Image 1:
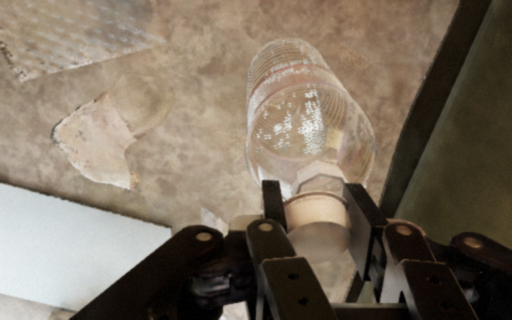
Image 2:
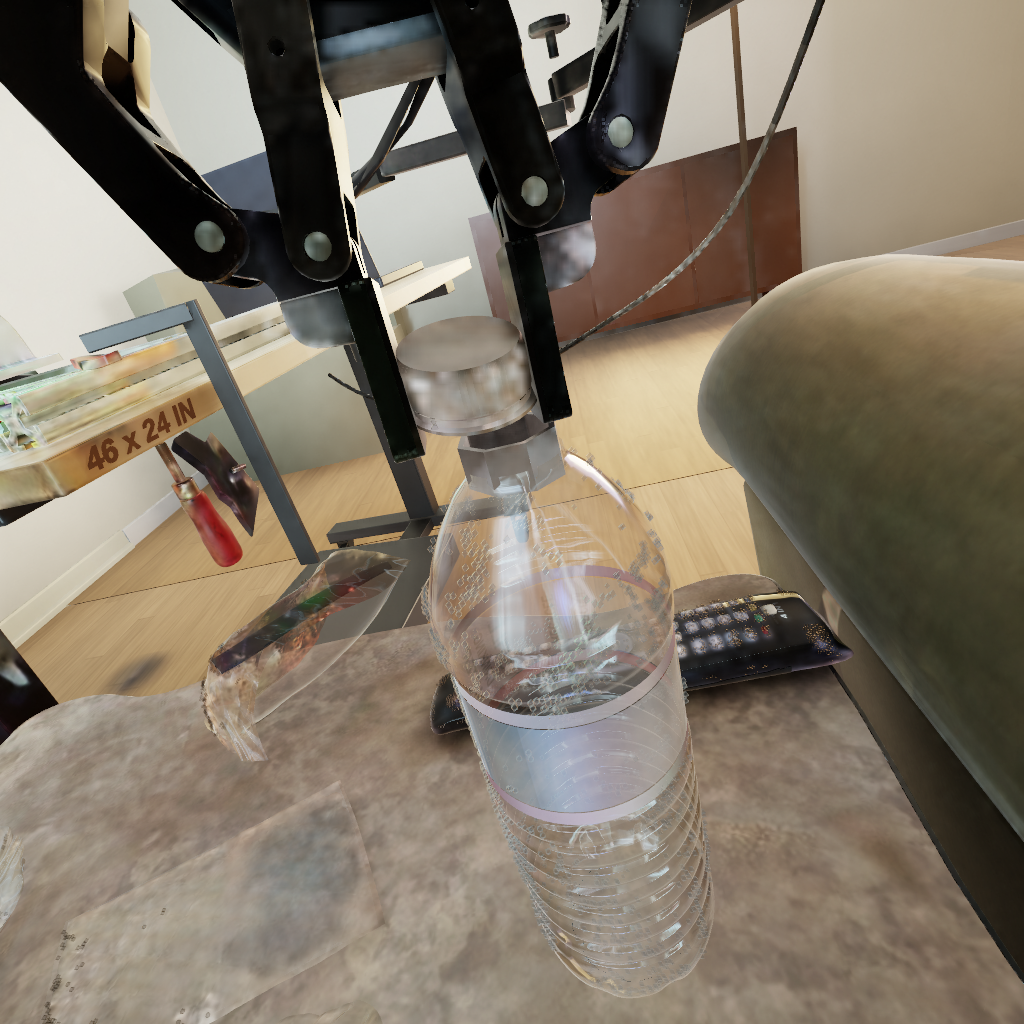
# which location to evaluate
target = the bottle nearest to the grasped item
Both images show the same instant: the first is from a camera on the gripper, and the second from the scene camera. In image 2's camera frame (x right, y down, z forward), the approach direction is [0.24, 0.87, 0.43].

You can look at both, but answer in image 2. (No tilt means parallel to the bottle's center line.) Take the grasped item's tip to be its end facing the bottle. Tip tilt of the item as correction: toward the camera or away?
As correction, the tip should be tilted 15° toward the camera.
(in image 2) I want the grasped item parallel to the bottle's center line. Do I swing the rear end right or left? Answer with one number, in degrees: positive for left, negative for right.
5
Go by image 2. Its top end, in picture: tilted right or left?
right
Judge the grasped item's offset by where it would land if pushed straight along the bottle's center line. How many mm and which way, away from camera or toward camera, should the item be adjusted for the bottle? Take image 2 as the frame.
2.3 mm away from the camera.
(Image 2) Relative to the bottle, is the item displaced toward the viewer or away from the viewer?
Toward the viewer
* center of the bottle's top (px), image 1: (322, 198)
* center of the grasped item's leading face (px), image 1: (311, 215)
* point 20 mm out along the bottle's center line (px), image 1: (330, 227)
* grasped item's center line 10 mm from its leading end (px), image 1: (315, 235)
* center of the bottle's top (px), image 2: (505, 430)
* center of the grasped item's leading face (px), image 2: (471, 399)
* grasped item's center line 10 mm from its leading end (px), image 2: (464, 359)
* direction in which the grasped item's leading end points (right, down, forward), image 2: [0.11, 0.75, 0.65]
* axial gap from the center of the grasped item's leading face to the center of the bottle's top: 9.9 mm
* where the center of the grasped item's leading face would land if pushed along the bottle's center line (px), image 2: (483, 440)
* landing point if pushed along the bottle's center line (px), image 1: (308, 202)
